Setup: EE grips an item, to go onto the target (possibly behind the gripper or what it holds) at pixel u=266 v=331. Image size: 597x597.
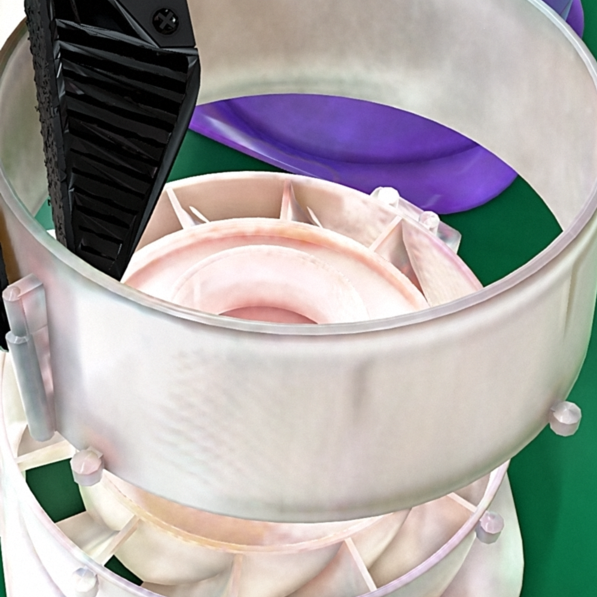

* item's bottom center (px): x=301, y=275
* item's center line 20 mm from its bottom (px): x=302, y=208
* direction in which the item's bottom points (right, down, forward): [-0.07, 0.62, 0.78]
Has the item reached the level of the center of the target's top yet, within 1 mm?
no
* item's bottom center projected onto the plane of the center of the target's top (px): x=295, y=330
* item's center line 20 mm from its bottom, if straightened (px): x=307, y=218
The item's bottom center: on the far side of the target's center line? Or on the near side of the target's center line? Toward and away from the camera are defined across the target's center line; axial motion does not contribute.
far side
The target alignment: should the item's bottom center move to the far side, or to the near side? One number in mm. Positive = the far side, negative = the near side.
-0.8
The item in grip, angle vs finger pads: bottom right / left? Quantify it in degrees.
5 degrees right
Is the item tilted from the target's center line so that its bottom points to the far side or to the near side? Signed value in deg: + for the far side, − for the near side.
-7
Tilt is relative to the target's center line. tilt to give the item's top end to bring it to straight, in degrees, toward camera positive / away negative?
+7°
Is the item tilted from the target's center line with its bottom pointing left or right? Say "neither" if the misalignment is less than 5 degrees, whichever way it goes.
neither
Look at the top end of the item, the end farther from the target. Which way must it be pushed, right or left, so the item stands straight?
Right
